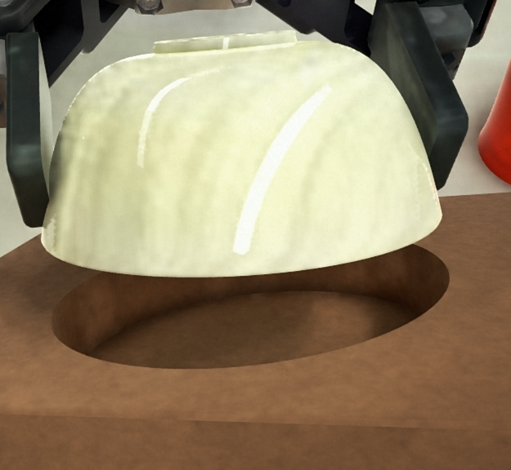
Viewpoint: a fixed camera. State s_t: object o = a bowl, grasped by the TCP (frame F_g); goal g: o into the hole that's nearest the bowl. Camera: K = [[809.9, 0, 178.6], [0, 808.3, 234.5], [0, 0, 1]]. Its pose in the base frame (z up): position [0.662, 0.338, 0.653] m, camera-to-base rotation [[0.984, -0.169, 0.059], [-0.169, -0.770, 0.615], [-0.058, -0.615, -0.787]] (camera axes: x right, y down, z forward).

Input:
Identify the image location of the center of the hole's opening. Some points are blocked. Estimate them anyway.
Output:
(243, 285)
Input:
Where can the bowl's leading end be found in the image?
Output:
(237, 220)
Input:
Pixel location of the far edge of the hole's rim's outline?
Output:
(237, 234)
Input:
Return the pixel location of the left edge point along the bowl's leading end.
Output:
(44, 235)
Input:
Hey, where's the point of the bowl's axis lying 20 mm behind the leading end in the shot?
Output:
(230, 126)
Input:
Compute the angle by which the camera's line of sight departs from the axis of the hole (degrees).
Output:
71
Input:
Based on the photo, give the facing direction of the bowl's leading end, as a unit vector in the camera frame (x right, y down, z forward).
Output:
[0.09, 0.97, 0.25]
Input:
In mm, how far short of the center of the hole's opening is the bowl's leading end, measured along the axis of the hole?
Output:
14.7 mm
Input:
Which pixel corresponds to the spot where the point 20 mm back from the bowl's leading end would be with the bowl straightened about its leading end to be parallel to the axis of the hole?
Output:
(224, 127)
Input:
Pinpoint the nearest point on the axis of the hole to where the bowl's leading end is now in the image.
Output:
(234, 220)
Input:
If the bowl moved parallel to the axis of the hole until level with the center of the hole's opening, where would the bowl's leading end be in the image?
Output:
(245, 286)
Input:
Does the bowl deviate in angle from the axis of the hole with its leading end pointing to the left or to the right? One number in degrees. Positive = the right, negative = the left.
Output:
-4
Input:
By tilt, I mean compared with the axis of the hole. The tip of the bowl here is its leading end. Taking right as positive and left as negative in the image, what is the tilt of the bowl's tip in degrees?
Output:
-4°
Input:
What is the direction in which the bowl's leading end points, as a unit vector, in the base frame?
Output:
[-0.06, -0.61, -0.79]
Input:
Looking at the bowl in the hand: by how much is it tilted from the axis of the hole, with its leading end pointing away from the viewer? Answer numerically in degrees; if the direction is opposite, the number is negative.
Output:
-1
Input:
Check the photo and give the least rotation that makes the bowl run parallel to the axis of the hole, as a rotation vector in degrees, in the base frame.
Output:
[0, -3, 2]
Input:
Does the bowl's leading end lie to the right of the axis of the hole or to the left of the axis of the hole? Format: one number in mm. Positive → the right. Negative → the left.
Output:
+0.4
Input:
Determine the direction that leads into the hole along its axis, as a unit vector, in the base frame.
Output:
[0.00, -0.61, -0.80]
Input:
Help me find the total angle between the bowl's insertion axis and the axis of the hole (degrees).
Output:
4
